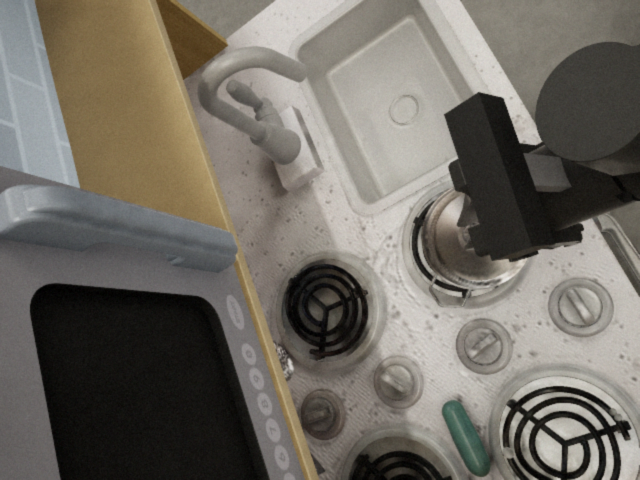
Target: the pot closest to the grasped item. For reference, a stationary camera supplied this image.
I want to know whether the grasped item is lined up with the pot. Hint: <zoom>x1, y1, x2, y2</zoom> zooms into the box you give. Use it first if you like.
<zoom>370, 140, 590, 360</zoom>
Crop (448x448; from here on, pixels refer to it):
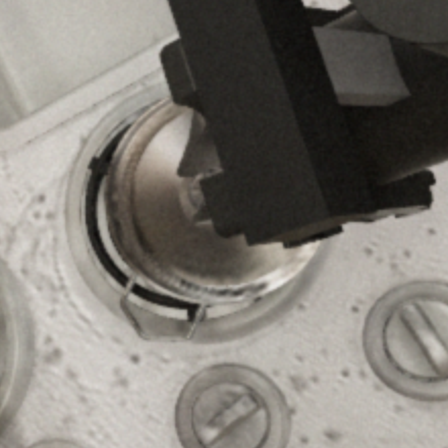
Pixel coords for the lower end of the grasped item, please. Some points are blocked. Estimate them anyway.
(220,194)
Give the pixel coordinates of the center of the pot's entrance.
(214,191)
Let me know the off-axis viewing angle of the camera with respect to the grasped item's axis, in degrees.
15
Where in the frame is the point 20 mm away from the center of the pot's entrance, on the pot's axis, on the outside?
(204,184)
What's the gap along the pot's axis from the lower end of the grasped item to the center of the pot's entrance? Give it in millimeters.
Can't tell exactly from nearly end-on: roughly 0 to 40 mm. A look from the side would settle it.
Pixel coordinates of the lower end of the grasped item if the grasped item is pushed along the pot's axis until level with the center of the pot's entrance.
(223,197)
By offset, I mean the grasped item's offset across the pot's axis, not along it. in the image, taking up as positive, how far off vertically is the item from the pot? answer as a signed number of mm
-3 mm
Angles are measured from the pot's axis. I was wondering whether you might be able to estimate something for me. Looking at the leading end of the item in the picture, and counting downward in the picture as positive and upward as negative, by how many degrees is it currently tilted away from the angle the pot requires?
-4°
